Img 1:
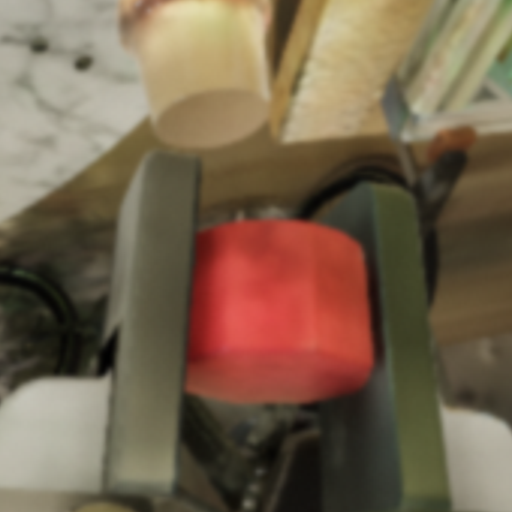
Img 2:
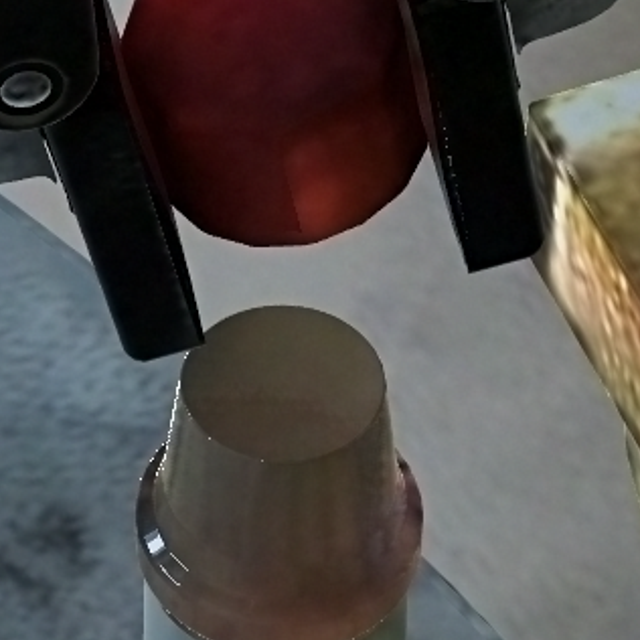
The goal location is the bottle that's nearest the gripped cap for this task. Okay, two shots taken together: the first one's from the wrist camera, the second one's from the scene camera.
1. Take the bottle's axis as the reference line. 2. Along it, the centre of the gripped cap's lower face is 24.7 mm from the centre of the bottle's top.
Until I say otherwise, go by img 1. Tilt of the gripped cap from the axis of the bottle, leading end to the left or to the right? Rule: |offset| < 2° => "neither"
right
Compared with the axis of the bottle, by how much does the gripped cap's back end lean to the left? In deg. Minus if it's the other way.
11
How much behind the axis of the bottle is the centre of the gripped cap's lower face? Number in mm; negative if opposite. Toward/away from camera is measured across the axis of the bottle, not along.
-5.9
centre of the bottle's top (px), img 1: (212, 120)
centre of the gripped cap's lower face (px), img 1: (268, 258)
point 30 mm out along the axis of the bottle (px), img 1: (250, 319)
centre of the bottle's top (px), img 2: (282, 381)
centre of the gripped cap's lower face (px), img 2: (290, 131)
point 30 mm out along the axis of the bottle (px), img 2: (291, 151)
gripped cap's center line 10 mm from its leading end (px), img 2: (270, 58)
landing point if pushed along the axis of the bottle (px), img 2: (283, 319)
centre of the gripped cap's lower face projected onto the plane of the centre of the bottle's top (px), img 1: (234, 96)
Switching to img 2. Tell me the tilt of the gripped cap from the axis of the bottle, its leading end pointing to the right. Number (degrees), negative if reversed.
11
